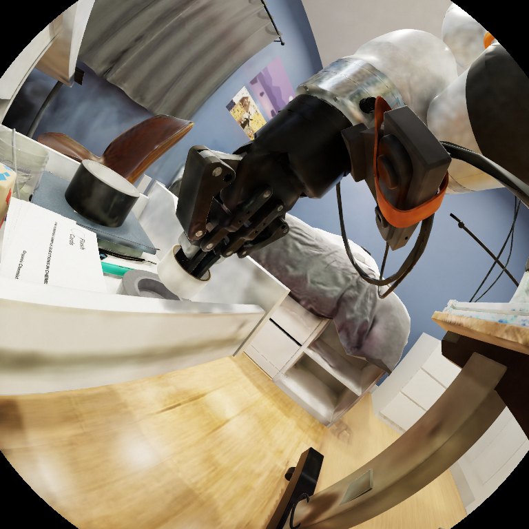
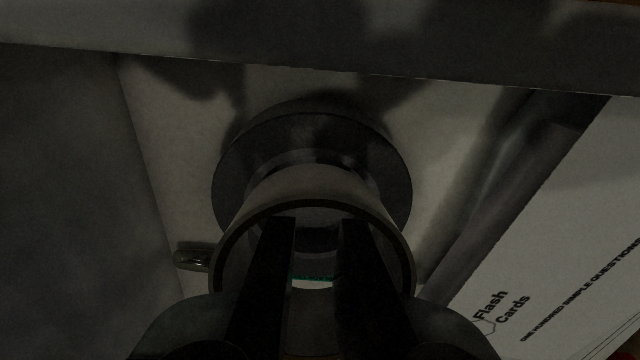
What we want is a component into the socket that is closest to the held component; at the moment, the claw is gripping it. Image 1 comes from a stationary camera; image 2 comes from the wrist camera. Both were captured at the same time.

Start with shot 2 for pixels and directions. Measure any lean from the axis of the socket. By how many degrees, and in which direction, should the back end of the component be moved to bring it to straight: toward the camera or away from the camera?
13°, away from the camera
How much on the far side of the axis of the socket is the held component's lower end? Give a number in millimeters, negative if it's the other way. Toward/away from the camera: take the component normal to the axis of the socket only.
-11
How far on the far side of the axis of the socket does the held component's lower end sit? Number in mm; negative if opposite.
-11
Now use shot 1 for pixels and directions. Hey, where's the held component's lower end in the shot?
(177, 279)
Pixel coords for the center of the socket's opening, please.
(159, 293)
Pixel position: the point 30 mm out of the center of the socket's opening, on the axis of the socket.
(173, 269)
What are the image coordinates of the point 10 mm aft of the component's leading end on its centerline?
(183, 272)
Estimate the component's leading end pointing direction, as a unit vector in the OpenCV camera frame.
[-0.72, 0.66, 0.21]
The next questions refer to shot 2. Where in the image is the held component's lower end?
(313, 235)
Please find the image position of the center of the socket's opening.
(312, 210)
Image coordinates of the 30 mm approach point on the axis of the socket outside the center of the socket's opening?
(311, 270)
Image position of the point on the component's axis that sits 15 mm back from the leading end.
(313, 266)
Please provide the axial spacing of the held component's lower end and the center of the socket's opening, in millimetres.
26
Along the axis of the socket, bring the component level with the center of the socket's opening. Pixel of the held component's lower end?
(314, 188)
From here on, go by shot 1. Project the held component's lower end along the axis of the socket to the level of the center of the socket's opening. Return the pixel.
(164, 300)
